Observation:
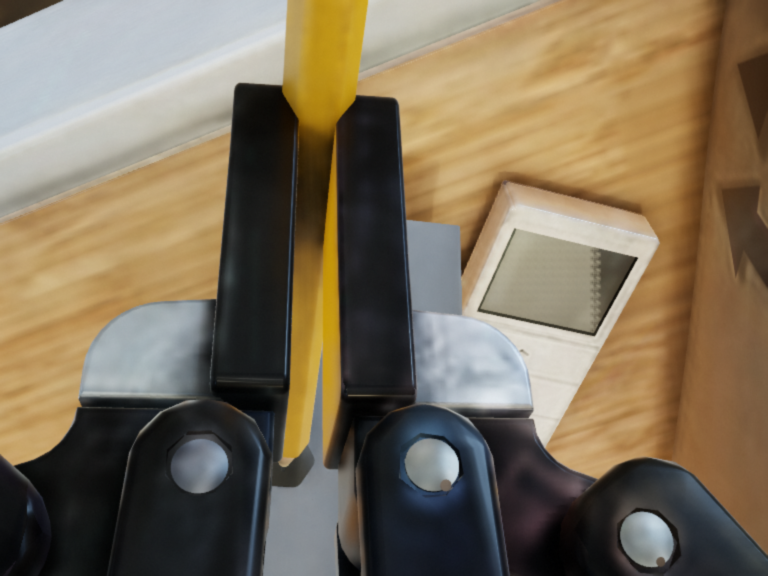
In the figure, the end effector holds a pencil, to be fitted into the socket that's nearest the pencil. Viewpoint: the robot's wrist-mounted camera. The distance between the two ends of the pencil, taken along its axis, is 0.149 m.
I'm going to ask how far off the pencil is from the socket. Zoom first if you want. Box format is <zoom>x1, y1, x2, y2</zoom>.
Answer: <zoom>190, 360, 380, 550</zoom>
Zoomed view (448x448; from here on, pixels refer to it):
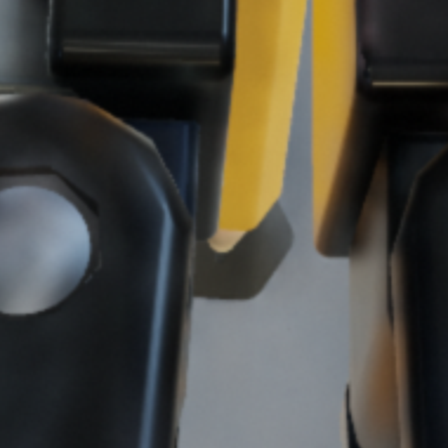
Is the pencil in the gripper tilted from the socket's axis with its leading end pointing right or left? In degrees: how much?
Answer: 0.0°
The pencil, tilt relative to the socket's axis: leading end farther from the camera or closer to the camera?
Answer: Closer
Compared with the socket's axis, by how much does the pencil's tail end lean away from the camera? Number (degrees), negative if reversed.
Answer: 4.3
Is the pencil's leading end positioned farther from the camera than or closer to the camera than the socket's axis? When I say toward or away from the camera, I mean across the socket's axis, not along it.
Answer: Closer
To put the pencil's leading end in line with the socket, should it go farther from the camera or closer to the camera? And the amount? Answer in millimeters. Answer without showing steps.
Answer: 2.9 mm farther
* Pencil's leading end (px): [220, 260]
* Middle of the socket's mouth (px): [220, 233]
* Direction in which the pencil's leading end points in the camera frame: [-0.13, 0.63, 0.77]
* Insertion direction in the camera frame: [-0.13, 0.57, 0.81]
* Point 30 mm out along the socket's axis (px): [237, 52]
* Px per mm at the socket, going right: 12.6
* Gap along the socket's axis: 1.4 mm
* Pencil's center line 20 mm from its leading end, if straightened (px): [231, 147]
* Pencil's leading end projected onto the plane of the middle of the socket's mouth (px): [219, 268]
